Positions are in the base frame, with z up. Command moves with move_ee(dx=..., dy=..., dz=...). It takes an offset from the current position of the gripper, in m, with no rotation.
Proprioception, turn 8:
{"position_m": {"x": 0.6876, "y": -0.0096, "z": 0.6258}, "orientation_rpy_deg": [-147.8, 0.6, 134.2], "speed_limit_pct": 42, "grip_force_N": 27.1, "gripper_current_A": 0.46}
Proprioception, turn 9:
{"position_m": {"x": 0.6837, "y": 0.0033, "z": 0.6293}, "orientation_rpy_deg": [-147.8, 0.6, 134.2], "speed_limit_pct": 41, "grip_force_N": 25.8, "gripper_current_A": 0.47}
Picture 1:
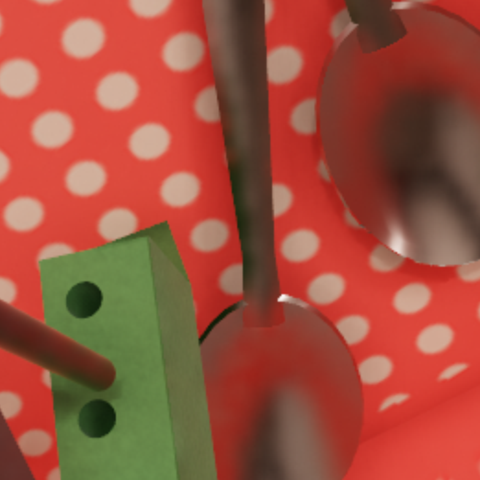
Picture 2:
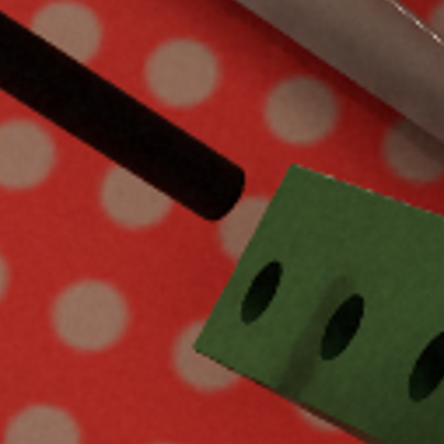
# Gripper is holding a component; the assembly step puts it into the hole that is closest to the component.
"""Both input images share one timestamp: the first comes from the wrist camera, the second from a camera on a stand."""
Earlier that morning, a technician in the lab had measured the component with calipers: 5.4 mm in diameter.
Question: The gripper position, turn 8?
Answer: {"x": 0.6876, "y": -0.0096, "z": 0.6258}
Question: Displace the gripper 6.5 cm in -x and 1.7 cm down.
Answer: move_ee(dx=-0.0650, dy=0.0000, dz=-0.0170)
